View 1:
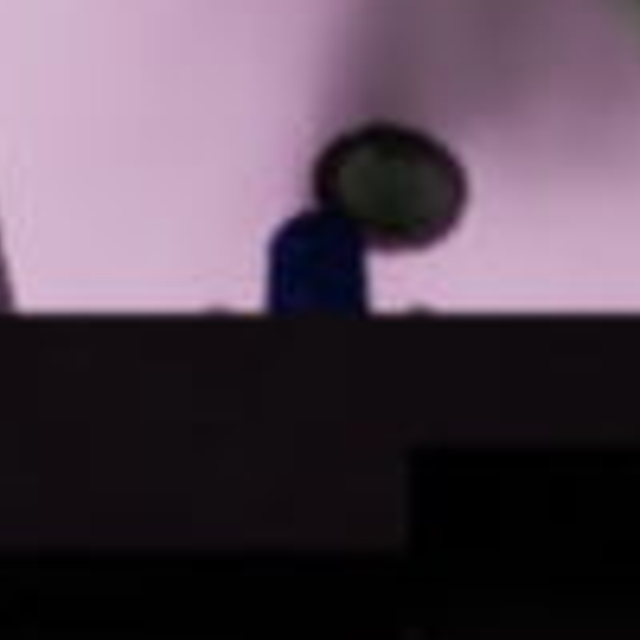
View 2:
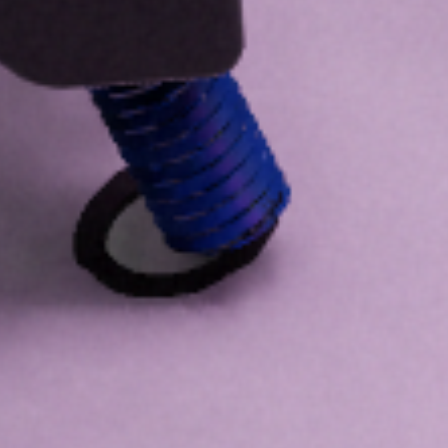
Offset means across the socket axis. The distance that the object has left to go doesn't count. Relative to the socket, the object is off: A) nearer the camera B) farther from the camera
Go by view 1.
B

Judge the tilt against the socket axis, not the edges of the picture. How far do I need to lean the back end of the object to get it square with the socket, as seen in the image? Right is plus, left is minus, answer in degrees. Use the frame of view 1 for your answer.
-6.7°

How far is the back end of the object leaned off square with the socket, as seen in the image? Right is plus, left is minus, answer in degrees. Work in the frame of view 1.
6.7°

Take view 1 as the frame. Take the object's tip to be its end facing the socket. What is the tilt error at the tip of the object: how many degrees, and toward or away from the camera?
12.1° away from the camera

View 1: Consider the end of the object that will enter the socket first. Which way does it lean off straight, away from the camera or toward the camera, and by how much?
Away from the camera, 12.1°

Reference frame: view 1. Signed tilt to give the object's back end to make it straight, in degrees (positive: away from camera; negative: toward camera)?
+12.1°

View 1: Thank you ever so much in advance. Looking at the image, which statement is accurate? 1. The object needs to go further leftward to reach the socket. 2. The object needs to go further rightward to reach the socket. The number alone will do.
2

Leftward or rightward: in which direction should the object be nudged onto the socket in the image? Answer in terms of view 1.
Rightward
